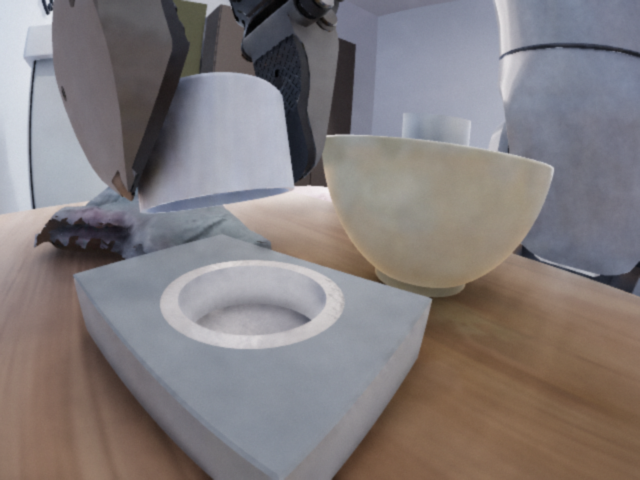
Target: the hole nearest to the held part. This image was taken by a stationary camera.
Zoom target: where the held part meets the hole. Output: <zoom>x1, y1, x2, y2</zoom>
<zoom>50, 50, 420, 420</zoom>
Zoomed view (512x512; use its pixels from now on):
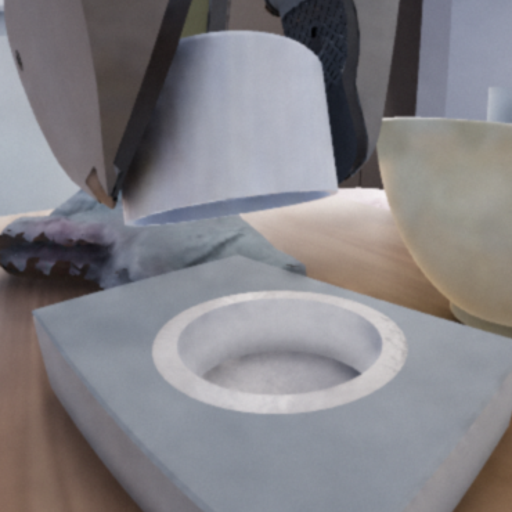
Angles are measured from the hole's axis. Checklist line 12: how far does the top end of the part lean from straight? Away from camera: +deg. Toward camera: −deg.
14.0°
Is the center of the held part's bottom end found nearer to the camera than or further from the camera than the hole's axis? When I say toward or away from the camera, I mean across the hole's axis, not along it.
Nearer
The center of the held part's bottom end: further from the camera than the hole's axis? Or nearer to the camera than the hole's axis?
Nearer
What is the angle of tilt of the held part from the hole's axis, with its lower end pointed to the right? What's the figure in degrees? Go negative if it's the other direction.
8.0
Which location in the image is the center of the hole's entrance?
(279, 336)
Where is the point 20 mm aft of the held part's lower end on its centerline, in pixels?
(219, 96)
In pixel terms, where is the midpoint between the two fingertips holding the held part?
(238, 205)
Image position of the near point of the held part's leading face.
(218, 199)
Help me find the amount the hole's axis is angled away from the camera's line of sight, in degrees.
63.0°
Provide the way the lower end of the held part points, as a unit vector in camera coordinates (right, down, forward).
[0.14, 0.99, 0.10]
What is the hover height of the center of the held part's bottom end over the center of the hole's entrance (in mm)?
26.0 mm
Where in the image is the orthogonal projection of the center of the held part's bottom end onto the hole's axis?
(278, 204)
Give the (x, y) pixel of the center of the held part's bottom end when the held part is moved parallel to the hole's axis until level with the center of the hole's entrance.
(237, 346)
